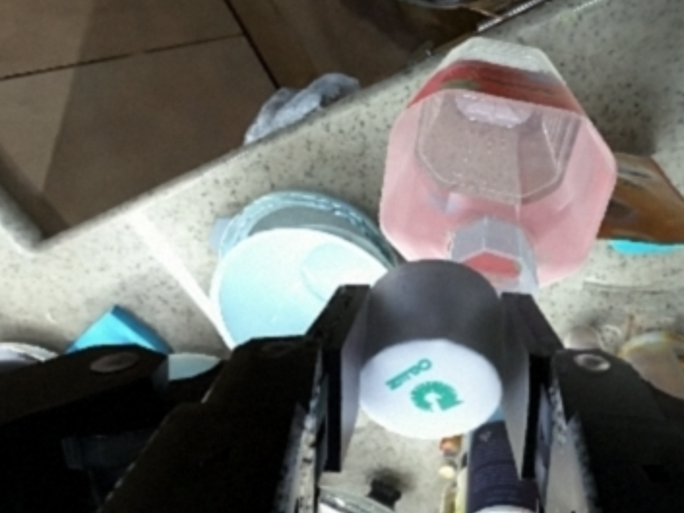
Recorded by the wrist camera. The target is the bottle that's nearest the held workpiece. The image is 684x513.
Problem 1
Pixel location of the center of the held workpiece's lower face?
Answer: (433, 314)
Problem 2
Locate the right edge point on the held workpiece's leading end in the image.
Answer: (501, 317)
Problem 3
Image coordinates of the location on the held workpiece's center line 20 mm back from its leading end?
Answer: (430, 380)
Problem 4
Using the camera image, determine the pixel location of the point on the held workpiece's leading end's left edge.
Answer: (364, 310)
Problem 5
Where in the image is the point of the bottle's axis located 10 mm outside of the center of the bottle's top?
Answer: (487, 311)
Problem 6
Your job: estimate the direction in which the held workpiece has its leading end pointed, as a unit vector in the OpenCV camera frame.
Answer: [0.00, -0.50, 0.87]
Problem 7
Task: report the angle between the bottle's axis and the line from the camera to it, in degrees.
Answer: 34 deg
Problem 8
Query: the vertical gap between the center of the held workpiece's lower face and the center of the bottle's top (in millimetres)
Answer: 19 mm
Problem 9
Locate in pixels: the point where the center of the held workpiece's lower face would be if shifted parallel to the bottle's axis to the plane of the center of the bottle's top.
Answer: (441, 271)
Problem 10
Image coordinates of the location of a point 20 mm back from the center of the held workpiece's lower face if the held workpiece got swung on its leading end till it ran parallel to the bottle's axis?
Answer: (420, 374)
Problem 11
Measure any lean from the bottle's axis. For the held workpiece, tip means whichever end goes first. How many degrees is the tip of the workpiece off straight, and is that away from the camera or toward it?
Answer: 4°, toward the camera
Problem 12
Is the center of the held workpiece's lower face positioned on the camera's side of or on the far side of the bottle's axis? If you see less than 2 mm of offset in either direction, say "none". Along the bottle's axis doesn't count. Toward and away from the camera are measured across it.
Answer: Camera's side
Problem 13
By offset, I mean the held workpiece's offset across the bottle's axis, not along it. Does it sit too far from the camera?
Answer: No.
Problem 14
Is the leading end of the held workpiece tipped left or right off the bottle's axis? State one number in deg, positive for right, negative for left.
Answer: -6
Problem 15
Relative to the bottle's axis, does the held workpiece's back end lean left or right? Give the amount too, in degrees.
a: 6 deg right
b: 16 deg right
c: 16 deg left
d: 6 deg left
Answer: a
